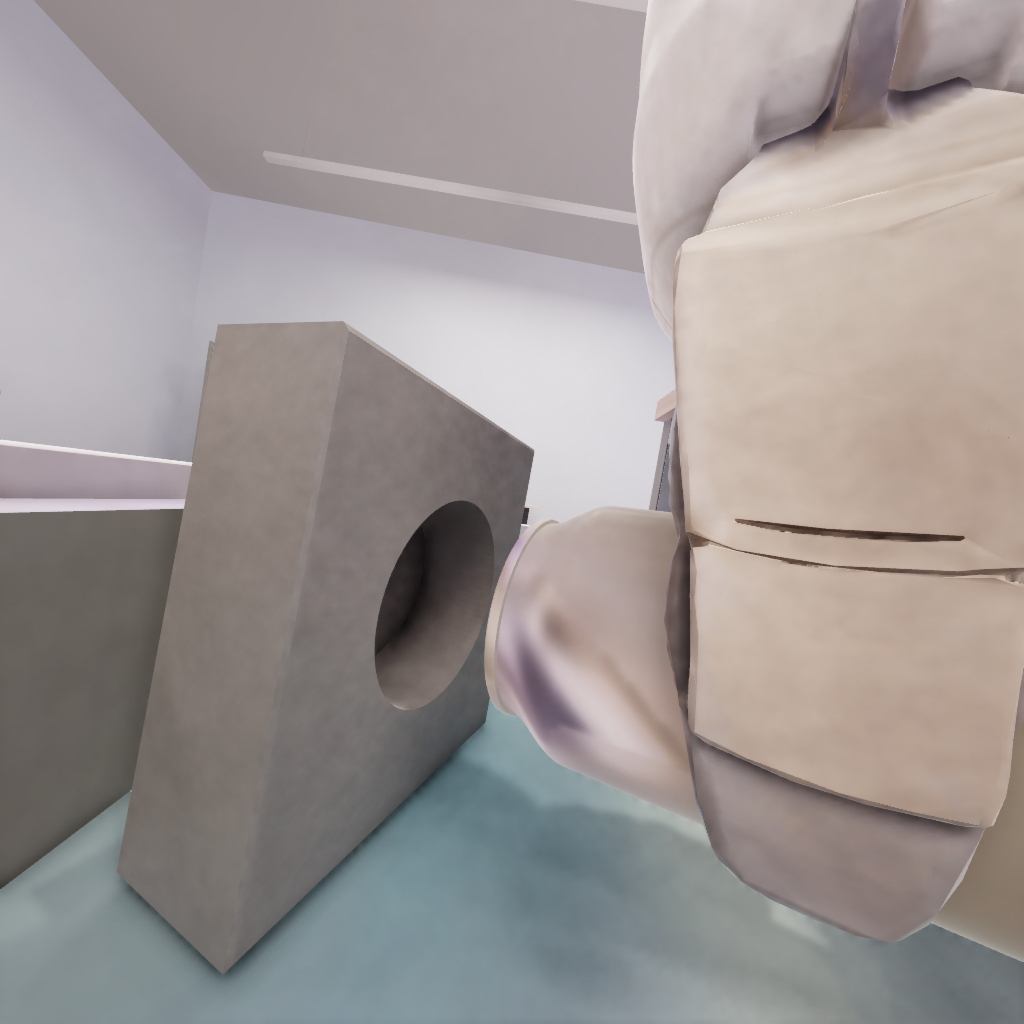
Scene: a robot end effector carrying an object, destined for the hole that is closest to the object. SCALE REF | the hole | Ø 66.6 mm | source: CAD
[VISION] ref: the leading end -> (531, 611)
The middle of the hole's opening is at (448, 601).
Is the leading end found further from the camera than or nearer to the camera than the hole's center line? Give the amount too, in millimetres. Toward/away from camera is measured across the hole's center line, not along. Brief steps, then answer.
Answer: Leading end at (531, 611), hole at (448, 601)
Gap along the axis ≈ 29.5 mm
Pushed straight in, it lands at (444, 587)
Its miss has a component of 7.5 px nearer to the camera
Scale that way ≈ 1.51 px/mm
Offset = 7.5 / 1.51 = 5.0 mm
So: 5.0 mm nearer

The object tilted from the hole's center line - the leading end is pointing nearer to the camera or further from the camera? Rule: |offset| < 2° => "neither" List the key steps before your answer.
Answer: If it were straight, the object would be seen about 73° from end-on
It's seen about 69° from end-on
Its rear end leans 73 - 69 = 4° nearer to the camera, so its leading end points further from the camera
So: Further
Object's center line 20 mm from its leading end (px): (599, 628)
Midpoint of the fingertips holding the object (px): (756, 777)
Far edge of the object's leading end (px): (557, 620)
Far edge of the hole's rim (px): (486, 611)
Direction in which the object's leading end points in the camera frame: [-0.89, -0.12, 0.44]
